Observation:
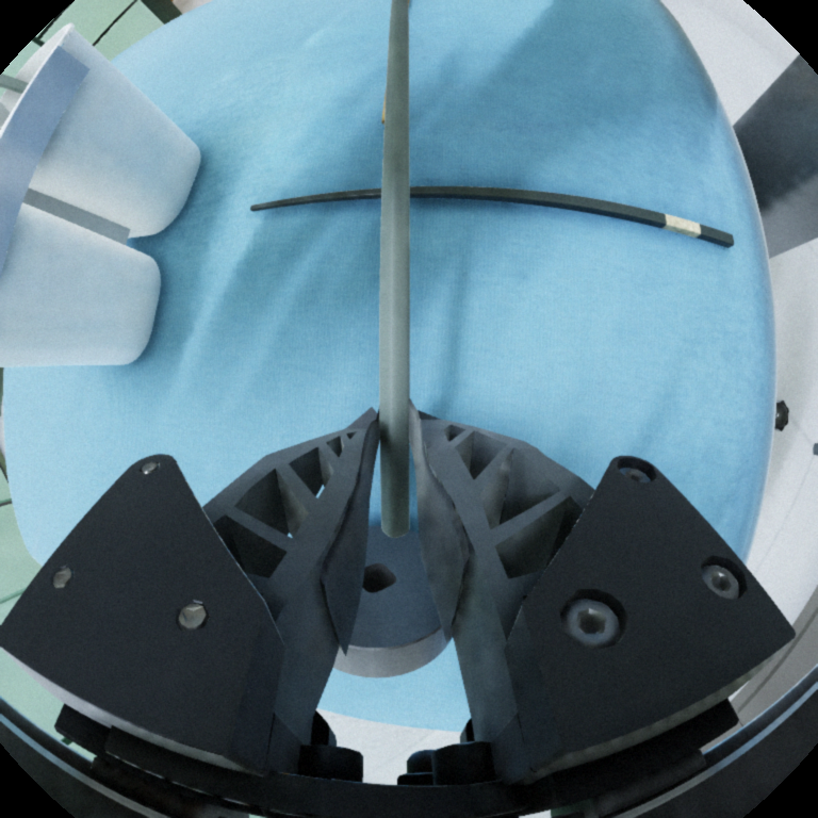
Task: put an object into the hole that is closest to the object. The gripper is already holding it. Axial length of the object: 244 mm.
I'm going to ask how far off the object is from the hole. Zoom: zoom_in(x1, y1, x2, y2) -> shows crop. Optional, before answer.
zoom_in(240, 420, 480, 660)
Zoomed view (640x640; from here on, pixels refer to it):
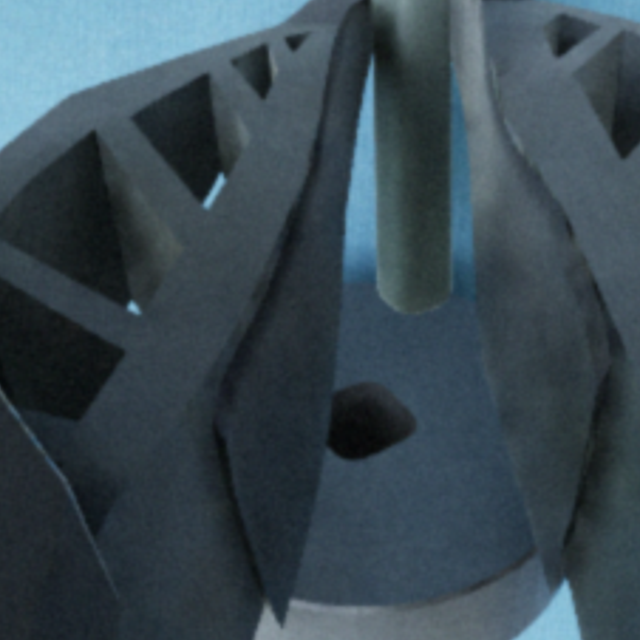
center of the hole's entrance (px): (360, 419)
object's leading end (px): (414, 301)
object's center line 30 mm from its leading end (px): (412, 36)
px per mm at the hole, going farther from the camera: 5.6
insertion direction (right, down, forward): [-0.02, 0.94, 0.34]
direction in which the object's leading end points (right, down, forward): [0.00, 0.98, 0.19]
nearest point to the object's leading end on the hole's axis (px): (354, 283)
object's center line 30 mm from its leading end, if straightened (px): (415, 53)
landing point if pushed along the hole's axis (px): (414, 437)
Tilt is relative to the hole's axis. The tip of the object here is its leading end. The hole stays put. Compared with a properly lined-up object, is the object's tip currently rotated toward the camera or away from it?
The tip is rotated 9.5° toward the camera.
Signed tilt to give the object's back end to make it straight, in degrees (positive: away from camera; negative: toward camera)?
-9.5°
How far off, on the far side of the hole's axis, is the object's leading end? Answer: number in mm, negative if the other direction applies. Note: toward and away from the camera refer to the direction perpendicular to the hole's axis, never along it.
-3.3
